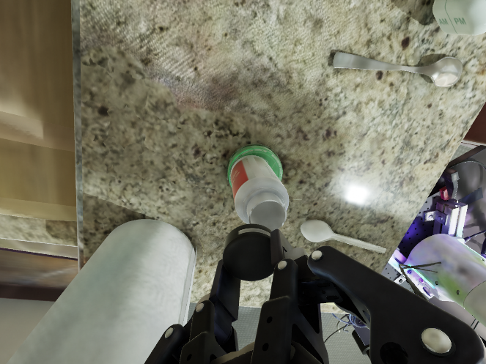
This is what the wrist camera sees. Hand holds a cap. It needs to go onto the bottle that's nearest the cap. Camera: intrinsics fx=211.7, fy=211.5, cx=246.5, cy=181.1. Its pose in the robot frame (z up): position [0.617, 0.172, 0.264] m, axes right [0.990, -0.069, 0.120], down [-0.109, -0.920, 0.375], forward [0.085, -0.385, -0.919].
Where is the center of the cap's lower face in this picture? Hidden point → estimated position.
[251, 246]
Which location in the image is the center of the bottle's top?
[267, 217]
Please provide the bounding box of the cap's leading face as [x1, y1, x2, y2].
[223, 223, 278, 267]
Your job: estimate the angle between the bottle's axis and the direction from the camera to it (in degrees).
34°
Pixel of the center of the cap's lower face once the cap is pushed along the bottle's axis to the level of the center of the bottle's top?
[247, 229]
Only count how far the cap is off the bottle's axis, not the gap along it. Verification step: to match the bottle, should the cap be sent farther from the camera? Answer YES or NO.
NO
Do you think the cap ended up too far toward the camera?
No
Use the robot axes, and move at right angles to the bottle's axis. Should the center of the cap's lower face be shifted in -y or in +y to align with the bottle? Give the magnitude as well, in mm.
+y, 9.8 mm
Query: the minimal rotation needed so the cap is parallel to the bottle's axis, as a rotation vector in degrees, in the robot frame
[0, 5, 0]
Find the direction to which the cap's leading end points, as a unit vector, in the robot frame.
[0.10, -0.01, -1.00]
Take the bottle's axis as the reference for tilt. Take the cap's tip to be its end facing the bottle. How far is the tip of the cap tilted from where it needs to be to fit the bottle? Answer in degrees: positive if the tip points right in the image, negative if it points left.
+5°
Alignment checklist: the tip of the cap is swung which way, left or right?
right
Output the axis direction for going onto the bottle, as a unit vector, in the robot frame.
[0.00, 0.00, -1.00]
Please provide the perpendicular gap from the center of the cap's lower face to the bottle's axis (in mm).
19.9 mm
